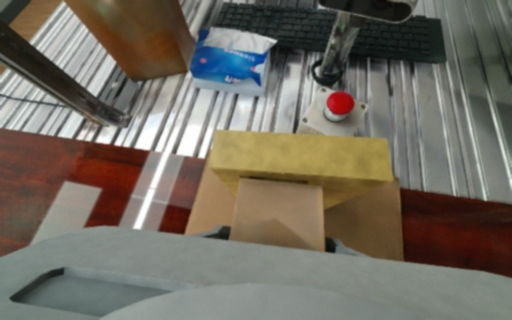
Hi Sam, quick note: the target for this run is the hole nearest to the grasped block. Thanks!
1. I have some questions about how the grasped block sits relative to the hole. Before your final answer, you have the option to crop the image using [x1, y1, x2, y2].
[190, 110, 350, 270]
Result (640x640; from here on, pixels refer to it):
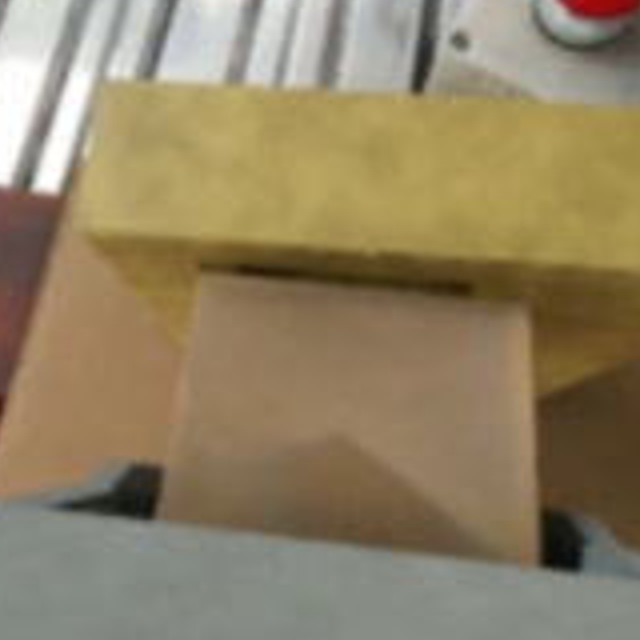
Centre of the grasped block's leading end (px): (354, 339)
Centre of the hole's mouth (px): (354, 311)
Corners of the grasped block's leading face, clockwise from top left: (199, 269), (533, 302), (470, 391), (230, 364)
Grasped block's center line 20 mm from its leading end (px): (346, 436)
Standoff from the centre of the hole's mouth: 7.2 mm
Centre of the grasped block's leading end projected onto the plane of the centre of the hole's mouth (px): (356, 305)
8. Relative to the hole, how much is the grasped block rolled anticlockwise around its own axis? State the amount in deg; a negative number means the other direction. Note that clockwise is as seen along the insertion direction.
0
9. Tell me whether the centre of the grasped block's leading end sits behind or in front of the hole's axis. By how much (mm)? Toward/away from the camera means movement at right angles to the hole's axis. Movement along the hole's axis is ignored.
Can't tell exactly from this view: somewhere between 19.0 mm in front and 2.0 mm in front. I'd look again from closer, or from another side.
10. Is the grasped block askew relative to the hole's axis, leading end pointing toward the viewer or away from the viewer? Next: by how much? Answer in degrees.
8 degrees away
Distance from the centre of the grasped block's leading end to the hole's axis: 5.7 mm
